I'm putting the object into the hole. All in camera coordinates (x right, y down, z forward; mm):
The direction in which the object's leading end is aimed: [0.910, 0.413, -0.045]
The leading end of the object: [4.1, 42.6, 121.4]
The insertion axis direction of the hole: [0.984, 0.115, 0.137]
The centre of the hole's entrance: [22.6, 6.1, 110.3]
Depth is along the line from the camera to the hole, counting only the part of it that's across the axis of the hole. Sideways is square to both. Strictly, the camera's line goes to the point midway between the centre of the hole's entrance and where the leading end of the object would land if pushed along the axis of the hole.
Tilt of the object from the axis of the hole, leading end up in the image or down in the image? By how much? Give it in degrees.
19° down
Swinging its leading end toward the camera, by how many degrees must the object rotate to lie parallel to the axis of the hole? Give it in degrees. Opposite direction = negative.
-7
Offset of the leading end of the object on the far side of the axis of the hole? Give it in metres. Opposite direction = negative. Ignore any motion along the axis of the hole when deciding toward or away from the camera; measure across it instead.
0.0203
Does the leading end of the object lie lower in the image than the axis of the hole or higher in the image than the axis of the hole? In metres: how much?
0.0351 m lower
